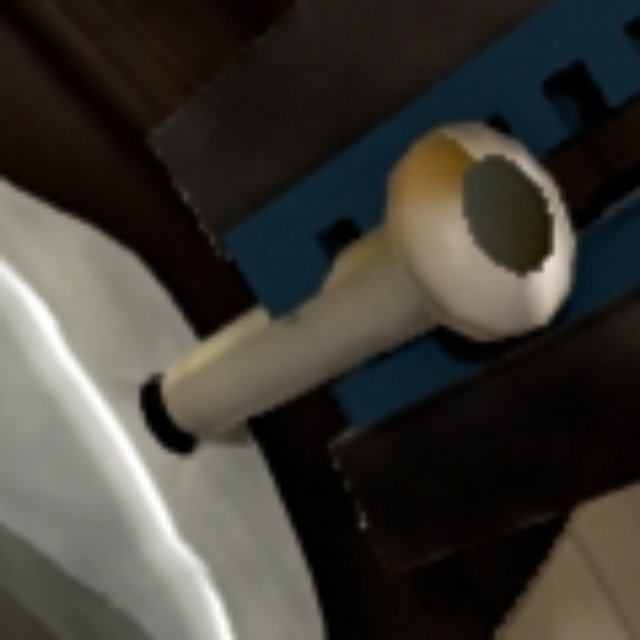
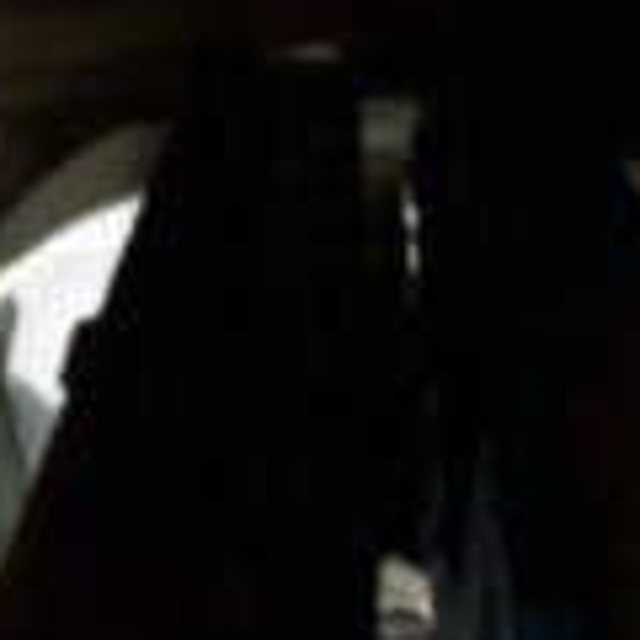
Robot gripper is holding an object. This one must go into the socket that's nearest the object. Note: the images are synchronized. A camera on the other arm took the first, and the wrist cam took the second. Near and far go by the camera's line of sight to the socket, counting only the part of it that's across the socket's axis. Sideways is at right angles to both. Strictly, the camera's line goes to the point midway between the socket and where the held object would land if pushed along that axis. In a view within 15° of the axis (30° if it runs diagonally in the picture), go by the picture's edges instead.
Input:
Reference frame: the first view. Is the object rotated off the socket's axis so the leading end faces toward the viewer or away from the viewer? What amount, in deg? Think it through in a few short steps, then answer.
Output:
If it were straight, the object would be seen about 44° from end-on
It's seen about 26° from end-on
Its tail end leans 44 - 26 = 18° toward the viewer, so its leading end points away from the viewer
Answer: 18 degrees away

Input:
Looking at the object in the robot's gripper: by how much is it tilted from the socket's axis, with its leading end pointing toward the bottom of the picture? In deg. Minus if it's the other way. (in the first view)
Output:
-2
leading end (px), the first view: (193, 398)
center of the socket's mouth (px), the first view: (174, 414)
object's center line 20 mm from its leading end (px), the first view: (374, 294)
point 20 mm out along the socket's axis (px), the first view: (415, 240)
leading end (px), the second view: (376, 190)
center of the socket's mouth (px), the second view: (379, 175)
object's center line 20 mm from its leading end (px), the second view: (385, 455)
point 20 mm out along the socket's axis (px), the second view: (367, 369)
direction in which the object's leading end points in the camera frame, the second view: [-0.02, -0.85, 0.53]
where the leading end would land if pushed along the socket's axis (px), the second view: (377, 174)
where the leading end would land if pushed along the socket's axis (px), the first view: (173, 412)

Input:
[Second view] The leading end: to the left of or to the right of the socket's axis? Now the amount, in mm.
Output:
0.1 mm left
